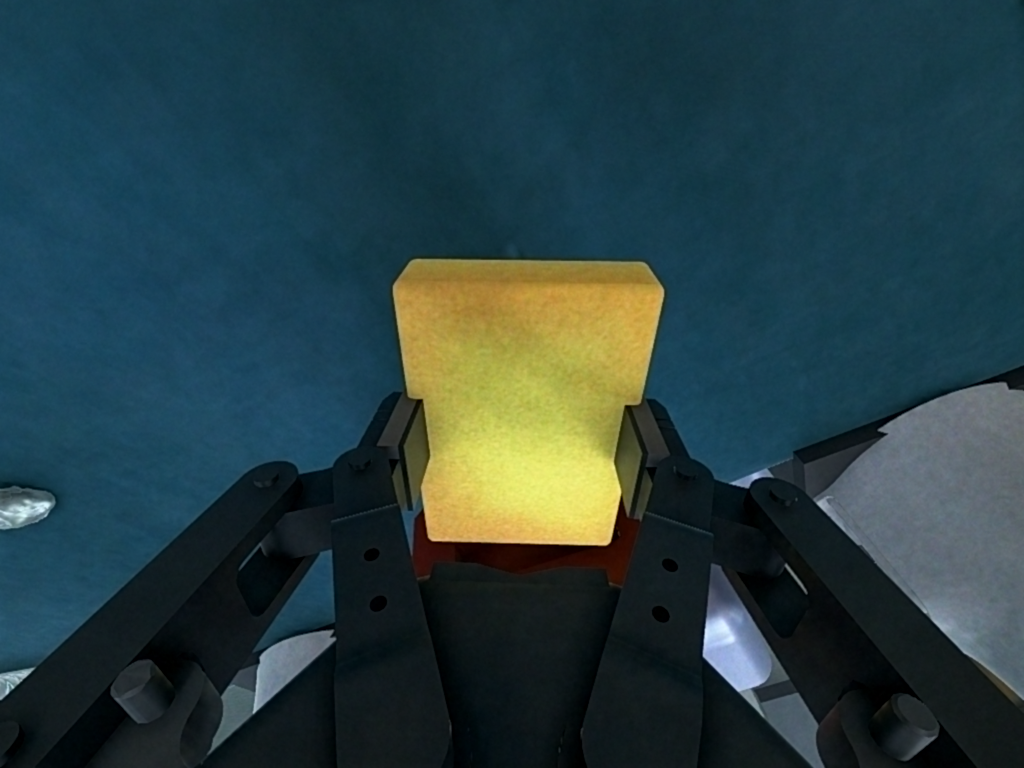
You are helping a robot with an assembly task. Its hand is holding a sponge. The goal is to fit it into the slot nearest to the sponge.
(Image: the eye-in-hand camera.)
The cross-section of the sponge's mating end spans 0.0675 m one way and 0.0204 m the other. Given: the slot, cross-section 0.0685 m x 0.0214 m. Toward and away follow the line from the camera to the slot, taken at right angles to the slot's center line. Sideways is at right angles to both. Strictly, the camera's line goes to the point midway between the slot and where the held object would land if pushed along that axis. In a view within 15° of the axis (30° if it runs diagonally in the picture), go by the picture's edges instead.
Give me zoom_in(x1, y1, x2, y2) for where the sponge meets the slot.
zoom_in(180, 178, 770, 768)
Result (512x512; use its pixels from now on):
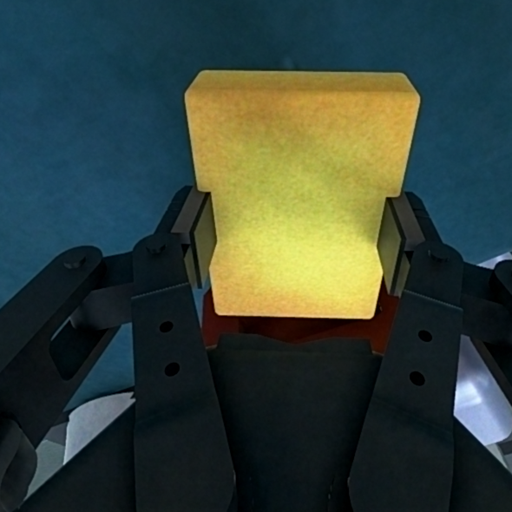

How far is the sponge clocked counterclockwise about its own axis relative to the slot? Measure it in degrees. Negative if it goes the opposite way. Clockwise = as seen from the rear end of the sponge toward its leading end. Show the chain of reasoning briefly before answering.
Across its leading end, its midline runs from (219, 297) to (370, 300)
Matched to the slot, that would run from (218, 307) to (367, 290)
So it's rolled about 10° clockwise
Answer: -10

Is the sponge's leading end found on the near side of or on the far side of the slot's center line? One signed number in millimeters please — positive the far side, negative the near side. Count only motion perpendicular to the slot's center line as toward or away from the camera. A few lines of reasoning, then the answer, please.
Leading end at (294, 299), slot at (305, 315)
Gap along the axis ≈ 16.0 mm
Pushed straight in, it lands at (304, 317)
Its miss has a component of 1.5 px to the near side
Scale that way ≈ 1.86 px/mm
Offset = 1.5 / 1.86 = 0.8 mm
Answer: -0.8

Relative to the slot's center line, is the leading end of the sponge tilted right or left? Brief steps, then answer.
Leading end at (294, 299)
50 mm back along its center line: (294, 211)
If it were straight, that would be at (252, 225)
The difference has a component of 43.2 px right
At about 2.72 px/mm, that's 43.2 / 2.72 = 15.9 mm
Its rear end leans asin(15.9 / 50) = 19° that way, so its leading end points left
Answer: Left

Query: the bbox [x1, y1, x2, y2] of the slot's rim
[238, 274, 382, 358]

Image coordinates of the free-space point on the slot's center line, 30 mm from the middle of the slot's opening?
(285, 278)

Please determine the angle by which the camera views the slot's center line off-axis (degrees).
34°
